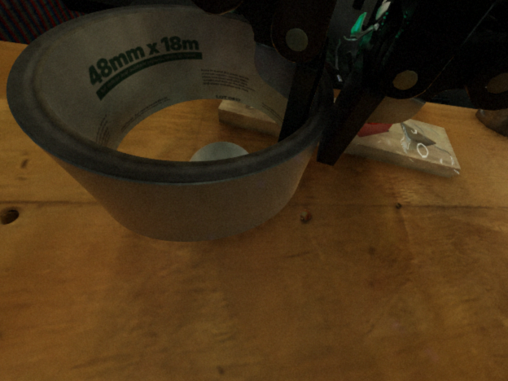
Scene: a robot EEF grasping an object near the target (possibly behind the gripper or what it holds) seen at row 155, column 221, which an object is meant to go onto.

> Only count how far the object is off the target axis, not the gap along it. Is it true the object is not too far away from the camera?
Yes
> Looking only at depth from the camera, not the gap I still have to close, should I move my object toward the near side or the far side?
Toward the far side.
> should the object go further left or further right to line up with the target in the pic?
further right
